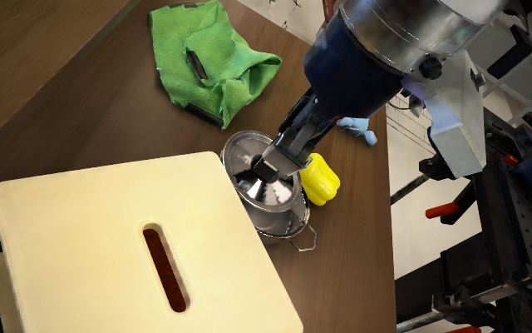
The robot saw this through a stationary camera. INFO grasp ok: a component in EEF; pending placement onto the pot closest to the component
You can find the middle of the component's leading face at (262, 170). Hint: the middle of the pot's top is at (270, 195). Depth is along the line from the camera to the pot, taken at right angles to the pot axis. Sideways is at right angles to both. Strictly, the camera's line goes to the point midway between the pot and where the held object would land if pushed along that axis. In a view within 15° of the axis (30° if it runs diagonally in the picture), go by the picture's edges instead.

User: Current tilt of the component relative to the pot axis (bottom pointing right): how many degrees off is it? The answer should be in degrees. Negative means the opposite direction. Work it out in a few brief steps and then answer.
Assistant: Bottom at (262, 170)
10 mm back along its center line: (267, 166)
If it were straight, that would be at (267, 165)
The difference has a component of 1.0 px right
At about 0.96 px/mm, that's 1.0 / 0.96 = 1.0 mm
Its top leans asin(1.0 / 10) = 6° that way, so its bottom points left
Answer: -6
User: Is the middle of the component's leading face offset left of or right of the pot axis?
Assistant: left
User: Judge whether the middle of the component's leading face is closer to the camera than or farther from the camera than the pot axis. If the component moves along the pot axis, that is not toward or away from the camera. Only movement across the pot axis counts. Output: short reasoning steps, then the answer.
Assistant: Bottom at (262, 170), pot at (270, 195)
Gap along the axis ≈ 15.0 mm
Pushed straight on, it lands at (256, 178)
Its miss has a component of 3.3 px farther from the camera
Scale that way ≈ 0.67 px/mm
Offset = 3.3 / 0.67 = 4.9 mm
Answer: farther
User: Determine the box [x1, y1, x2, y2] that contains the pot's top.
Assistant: [227, 157, 309, 238]
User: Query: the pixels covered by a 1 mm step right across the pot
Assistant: 0.9
